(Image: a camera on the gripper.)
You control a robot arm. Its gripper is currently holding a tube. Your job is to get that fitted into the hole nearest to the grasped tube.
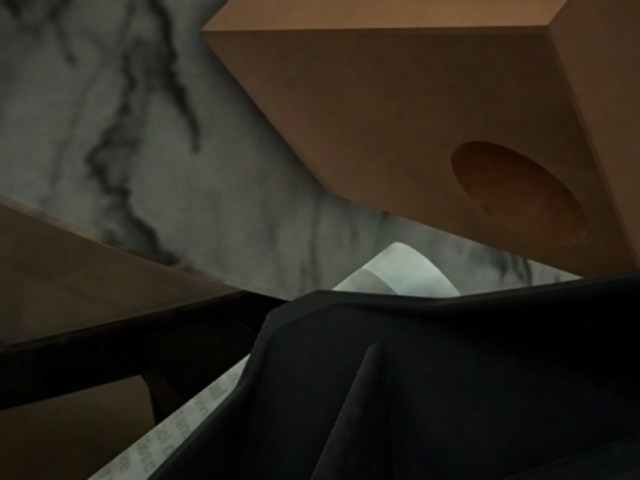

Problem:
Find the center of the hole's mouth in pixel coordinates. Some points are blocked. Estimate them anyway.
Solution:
[515, 195]

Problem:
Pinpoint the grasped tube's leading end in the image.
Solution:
[435, 297]

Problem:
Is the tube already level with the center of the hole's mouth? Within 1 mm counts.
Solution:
No

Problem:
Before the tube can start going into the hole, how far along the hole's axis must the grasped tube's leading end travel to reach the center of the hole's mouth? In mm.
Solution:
25.2 mm

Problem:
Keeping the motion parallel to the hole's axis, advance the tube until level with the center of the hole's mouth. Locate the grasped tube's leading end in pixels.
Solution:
[504, 206]

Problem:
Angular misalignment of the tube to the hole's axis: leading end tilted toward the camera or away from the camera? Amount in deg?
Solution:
Away, 2°

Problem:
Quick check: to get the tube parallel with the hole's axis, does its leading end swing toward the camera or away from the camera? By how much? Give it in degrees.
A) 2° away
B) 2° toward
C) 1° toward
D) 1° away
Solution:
B

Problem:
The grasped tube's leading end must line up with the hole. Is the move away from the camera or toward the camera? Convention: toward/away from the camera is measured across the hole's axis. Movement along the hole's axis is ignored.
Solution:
Toward

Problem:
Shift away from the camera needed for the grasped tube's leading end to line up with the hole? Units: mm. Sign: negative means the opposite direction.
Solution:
-7.1

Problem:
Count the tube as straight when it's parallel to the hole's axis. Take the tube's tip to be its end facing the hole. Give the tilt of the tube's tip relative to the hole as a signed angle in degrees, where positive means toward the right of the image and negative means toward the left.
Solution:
+13°
